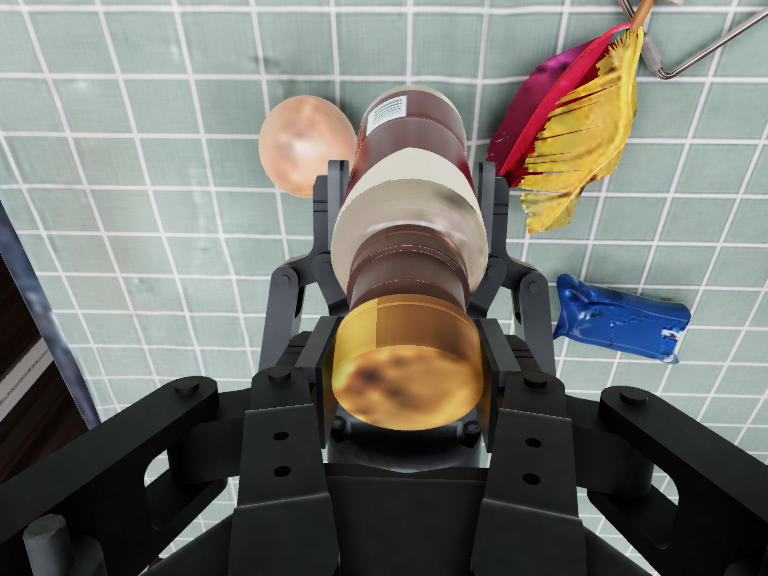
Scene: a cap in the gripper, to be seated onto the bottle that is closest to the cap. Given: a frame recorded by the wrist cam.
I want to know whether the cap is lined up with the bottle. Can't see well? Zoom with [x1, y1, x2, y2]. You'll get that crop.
[290, 200, 530, 440]
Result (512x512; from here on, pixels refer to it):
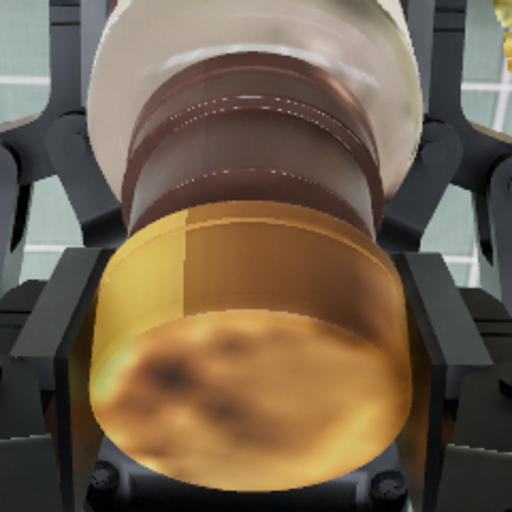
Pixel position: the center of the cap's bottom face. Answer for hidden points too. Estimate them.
x=250, y=306
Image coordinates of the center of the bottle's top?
x=250, y=274
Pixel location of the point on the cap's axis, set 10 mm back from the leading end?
x=249, y=368
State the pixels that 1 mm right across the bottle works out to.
7.4
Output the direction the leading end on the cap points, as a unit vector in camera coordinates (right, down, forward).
[0.04, -0.70, 0.71]
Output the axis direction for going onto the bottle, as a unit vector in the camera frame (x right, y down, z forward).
[0.04, -0.57, 0.82]
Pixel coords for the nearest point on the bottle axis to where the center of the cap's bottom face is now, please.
x=249, y=304
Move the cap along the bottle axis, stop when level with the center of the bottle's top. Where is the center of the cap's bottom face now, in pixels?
x=250, y=276
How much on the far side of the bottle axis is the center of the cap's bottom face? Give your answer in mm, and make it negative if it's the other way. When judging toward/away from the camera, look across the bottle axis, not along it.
0
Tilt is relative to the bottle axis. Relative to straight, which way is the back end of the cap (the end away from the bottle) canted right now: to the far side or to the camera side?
Far side
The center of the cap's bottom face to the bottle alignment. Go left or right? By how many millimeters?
0 mm
